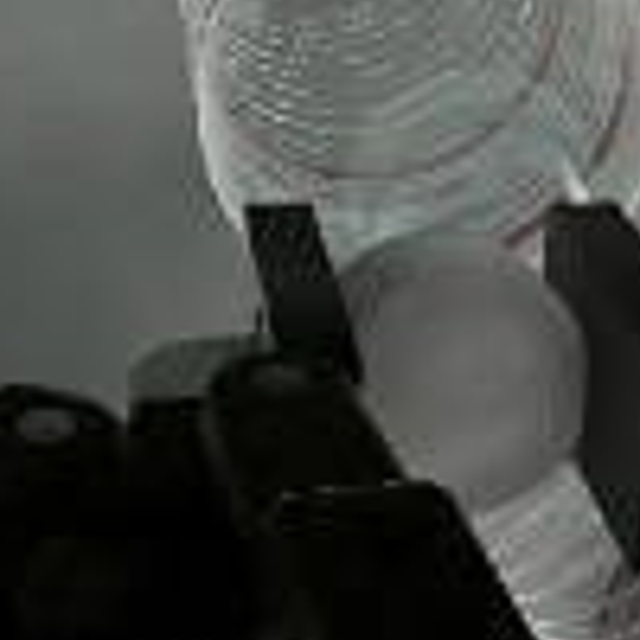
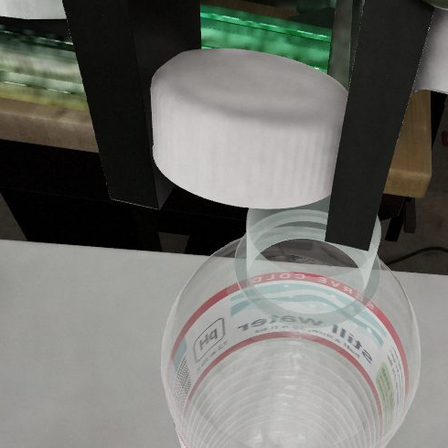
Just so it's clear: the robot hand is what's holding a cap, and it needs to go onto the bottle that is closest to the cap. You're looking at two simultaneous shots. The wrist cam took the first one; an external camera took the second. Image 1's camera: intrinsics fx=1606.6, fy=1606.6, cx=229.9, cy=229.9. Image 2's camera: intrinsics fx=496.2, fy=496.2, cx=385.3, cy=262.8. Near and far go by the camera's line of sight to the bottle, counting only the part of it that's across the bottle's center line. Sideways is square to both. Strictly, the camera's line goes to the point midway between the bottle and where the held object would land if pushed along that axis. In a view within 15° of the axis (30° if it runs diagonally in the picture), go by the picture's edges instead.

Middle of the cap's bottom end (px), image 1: [434, 359]
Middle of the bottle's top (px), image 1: [483, 222]
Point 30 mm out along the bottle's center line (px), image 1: [547, 354]
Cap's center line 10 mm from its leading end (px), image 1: [455, 392]
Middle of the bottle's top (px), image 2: [310, 261]
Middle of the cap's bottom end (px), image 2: [254, 156]
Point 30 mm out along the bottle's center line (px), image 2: [329, 138]
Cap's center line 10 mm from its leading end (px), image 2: [258, 91]
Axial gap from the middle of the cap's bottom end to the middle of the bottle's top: 26 mm
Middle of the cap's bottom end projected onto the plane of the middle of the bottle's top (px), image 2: [252, 261]
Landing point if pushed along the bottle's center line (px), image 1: [393, 245]
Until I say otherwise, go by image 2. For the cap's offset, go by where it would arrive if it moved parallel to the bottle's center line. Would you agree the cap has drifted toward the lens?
Yes
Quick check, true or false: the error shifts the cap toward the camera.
True
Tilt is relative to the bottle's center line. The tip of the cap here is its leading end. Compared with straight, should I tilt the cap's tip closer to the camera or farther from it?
Farther from the camera.
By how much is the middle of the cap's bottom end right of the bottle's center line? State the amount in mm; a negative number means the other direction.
-11
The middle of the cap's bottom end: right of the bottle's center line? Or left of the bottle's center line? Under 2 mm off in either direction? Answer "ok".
Left
